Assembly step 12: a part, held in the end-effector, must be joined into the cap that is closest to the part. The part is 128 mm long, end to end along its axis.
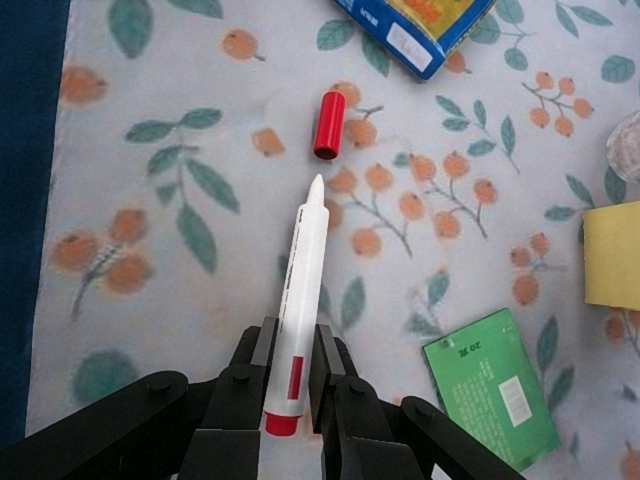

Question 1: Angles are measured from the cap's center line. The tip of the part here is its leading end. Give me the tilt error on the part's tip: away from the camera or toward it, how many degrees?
Away from the camera, 15°

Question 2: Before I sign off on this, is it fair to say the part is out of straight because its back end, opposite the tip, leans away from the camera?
No

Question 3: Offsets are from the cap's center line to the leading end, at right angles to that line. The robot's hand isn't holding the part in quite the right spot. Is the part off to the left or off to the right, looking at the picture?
It's off to the left.

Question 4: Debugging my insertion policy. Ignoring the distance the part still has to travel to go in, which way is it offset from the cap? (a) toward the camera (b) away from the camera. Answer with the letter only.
b

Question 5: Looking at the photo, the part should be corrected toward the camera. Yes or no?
Yes

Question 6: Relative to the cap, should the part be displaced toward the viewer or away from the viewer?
Toward the viewer
